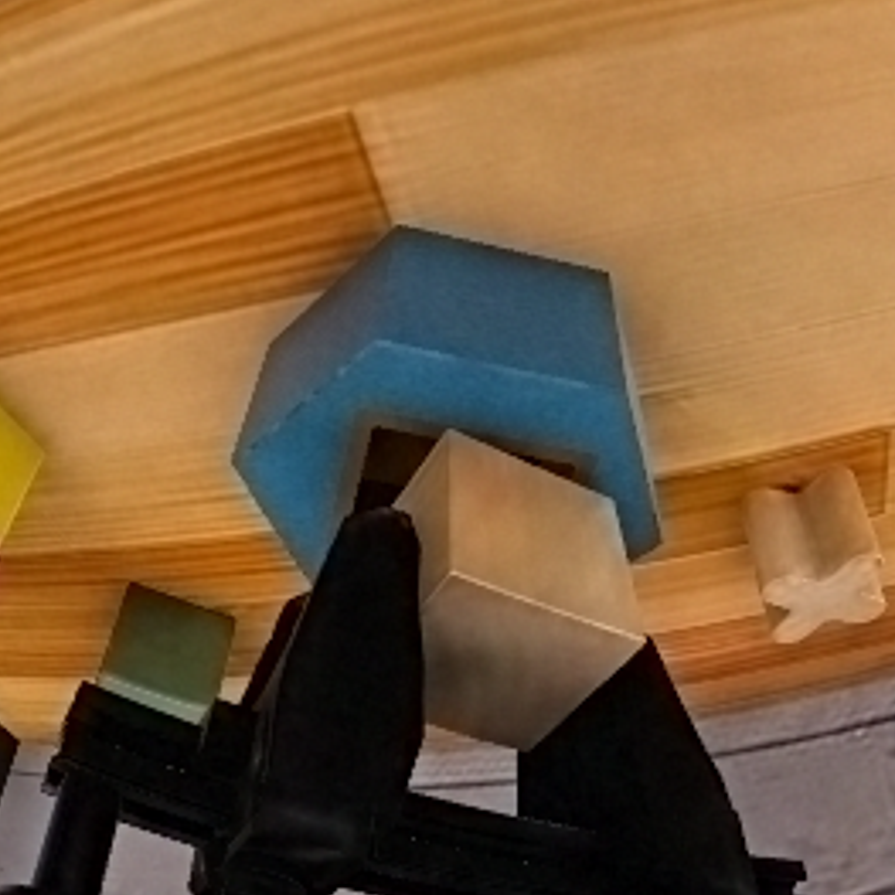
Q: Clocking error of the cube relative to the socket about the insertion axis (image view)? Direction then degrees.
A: CW 17 deg
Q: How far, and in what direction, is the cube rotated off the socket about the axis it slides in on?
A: 17 degrees clockwise
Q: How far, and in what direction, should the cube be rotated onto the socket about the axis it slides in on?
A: 17 degrees counterclockwise
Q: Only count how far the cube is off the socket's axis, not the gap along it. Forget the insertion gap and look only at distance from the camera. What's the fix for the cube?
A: Move it away from the camera.
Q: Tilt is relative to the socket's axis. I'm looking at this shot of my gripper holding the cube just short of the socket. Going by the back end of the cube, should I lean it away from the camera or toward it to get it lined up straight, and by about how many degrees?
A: Away from the camera, 8°
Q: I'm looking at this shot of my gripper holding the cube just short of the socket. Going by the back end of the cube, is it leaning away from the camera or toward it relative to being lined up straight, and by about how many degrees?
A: Toward the camera, 8°
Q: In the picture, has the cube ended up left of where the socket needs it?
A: No
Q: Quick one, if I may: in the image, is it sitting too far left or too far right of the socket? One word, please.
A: right
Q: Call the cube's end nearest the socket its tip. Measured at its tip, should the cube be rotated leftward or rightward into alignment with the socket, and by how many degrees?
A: Rightward, 3°
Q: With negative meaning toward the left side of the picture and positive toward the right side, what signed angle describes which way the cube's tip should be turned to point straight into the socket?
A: +3°
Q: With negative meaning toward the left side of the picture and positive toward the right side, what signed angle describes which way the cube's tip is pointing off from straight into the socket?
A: -3°
